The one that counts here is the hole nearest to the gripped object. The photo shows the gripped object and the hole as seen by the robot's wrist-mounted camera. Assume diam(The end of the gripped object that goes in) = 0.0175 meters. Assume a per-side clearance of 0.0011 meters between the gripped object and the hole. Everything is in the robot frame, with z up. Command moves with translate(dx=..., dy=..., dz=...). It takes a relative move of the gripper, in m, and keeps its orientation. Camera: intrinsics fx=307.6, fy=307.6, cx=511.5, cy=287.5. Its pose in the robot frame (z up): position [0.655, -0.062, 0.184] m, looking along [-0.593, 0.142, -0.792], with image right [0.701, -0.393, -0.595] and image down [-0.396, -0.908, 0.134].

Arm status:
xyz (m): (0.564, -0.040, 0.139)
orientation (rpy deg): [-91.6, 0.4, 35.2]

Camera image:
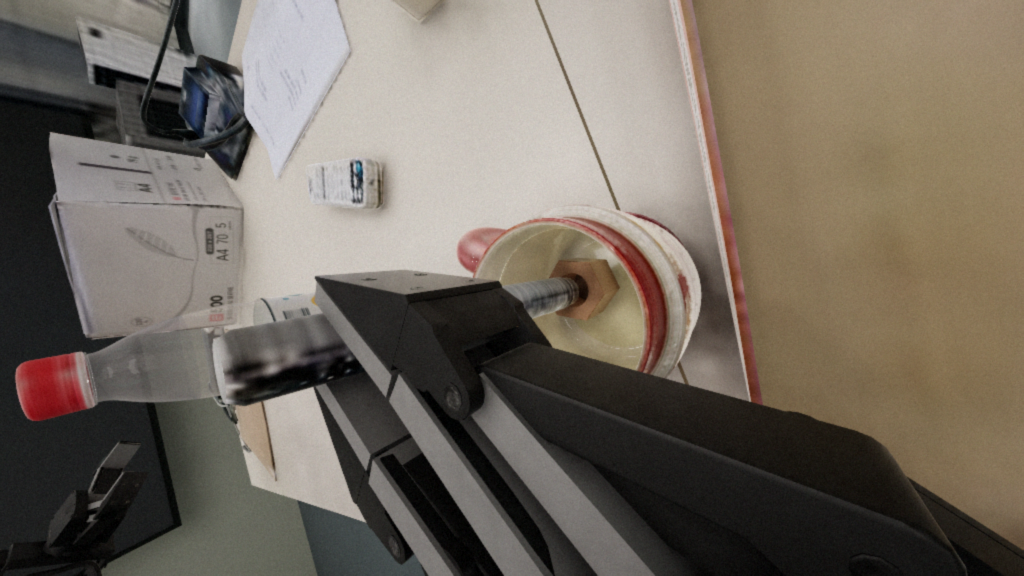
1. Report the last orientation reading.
[-91.6, 0.4, 35.2]
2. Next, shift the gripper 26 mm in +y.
translate(dx=0.000, dy=0.026, dz=0.000)
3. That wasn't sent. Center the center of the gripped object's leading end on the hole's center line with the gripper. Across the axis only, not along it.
translate(dx=0.002, dy=0.000, dz=0.000)
